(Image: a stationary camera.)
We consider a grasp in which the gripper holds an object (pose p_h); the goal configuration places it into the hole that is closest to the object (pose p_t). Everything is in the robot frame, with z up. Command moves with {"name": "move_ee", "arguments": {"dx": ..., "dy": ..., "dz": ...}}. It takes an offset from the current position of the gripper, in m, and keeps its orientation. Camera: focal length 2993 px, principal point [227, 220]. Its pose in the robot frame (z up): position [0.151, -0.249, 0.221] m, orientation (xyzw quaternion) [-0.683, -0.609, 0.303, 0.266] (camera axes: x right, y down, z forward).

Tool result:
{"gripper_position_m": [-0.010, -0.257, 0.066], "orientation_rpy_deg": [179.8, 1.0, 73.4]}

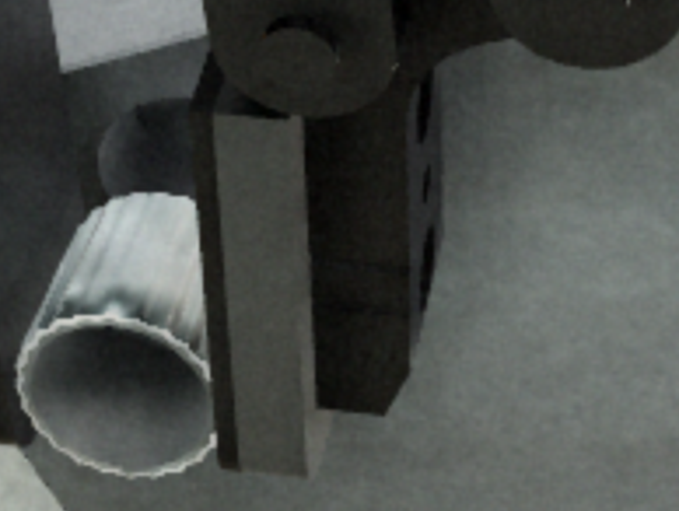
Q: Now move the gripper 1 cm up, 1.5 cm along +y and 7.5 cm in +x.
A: {"name": "move_ee", "arguments": {"dx": 0.075, "dy": 0.015, "dz": 0.010}}
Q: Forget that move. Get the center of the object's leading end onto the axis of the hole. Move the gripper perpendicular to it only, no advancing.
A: {"name": "move_ee", "arguments": {"dx": 0.000, "dy": 0.000, "dz": 0.000}}
